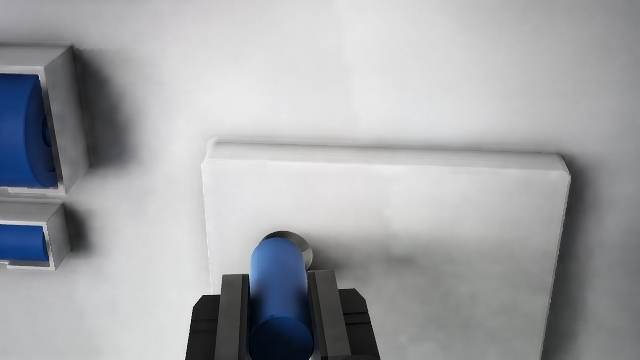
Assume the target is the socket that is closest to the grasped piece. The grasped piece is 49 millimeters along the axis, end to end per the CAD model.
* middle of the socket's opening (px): [284, 255]
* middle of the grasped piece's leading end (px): [277, 261]
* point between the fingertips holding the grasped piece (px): [280, 317]
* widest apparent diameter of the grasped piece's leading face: 54 px
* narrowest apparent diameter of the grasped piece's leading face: 49 px
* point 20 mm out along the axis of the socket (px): [275, 293]
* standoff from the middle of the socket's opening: 3.8 mm
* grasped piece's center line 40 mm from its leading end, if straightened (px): [256, 348]
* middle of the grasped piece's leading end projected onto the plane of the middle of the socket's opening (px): [278, 254]
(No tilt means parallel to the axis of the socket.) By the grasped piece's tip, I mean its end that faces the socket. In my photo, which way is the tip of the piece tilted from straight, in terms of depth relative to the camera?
Away from the camera
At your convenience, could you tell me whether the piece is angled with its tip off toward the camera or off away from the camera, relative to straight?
Away
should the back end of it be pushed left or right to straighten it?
left
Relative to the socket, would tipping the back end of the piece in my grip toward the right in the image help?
No
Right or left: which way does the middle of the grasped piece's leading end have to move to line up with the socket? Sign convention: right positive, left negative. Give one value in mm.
1.8
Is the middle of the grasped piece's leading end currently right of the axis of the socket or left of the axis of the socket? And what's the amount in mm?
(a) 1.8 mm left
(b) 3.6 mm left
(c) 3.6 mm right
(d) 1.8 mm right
a
